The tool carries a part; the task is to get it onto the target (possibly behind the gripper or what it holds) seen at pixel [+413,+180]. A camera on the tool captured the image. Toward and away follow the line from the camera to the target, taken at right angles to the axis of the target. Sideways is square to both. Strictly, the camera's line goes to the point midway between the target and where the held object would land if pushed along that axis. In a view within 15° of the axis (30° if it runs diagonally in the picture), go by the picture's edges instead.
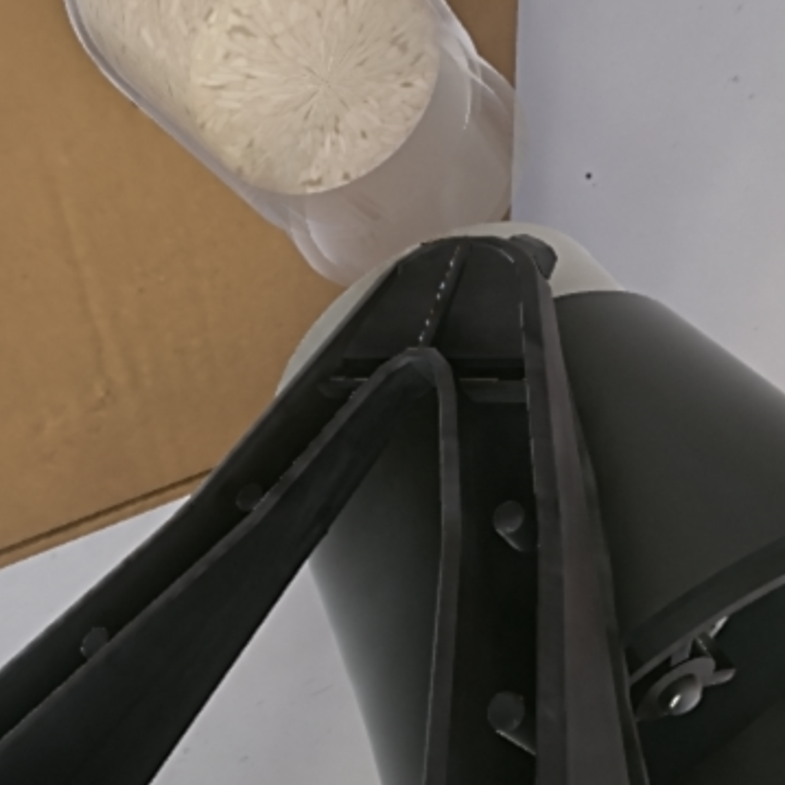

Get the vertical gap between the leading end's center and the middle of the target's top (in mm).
38.9
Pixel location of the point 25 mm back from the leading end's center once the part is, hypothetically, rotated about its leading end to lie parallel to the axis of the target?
(554, 520)
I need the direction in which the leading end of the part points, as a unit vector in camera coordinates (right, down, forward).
[-0.48, -0.61, 0.64]
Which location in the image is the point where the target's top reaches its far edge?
(470, 254)
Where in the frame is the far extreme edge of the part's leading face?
(518, 456)
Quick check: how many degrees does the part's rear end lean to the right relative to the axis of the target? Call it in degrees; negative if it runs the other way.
-1
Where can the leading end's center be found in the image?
(446, 380)
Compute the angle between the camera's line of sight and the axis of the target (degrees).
42
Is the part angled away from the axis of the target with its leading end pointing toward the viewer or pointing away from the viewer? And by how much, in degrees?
1° toward
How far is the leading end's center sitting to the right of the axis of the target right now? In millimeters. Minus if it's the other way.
-13.9
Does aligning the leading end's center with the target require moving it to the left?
no
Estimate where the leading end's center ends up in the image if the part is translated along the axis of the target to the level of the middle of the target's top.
(319, 215)
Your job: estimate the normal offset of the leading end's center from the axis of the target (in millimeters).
15.4
